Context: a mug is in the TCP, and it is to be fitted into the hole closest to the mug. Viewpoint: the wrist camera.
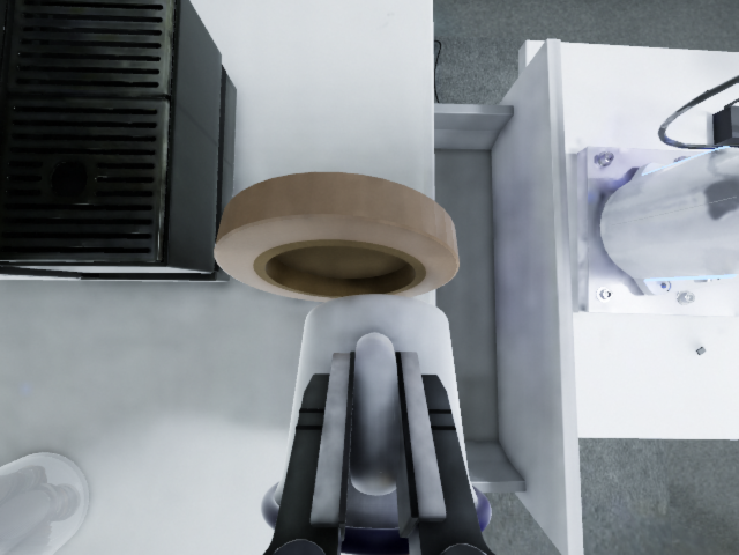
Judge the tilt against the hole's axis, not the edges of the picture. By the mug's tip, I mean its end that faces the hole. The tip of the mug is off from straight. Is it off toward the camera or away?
away
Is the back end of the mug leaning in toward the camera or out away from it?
toward
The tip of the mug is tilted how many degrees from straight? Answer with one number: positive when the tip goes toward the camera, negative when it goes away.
-9°
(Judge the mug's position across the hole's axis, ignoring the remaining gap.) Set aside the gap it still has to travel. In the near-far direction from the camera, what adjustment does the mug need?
Move it nearer the camera.
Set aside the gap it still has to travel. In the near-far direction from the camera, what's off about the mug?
It's too far from the camera.
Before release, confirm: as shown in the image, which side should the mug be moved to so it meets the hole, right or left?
Left
